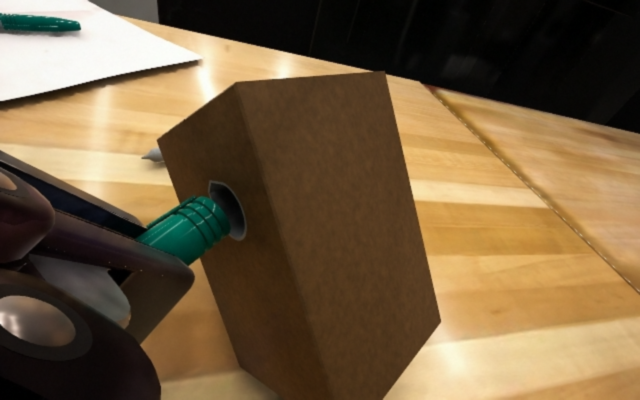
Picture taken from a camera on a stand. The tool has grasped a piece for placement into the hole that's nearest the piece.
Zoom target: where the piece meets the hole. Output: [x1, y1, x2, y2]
[120, 100, 260, 240]
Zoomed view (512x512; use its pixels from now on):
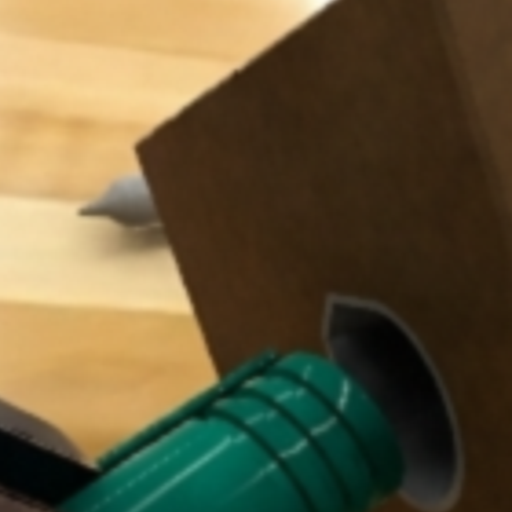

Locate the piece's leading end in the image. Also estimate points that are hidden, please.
[341, 413]

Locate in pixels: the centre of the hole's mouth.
[388, 398]

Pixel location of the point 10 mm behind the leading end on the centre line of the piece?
[220, 502]

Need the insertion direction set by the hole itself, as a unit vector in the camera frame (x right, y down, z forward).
[0.69, -0.32, 0.65]

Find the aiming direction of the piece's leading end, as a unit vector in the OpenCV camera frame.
[0.58, -0.55, 0.61]

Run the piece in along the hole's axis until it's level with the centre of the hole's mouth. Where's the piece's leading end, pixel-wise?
[389, 396]

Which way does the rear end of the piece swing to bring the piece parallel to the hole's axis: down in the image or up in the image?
Up

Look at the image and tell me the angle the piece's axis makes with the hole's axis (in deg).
15 degrees
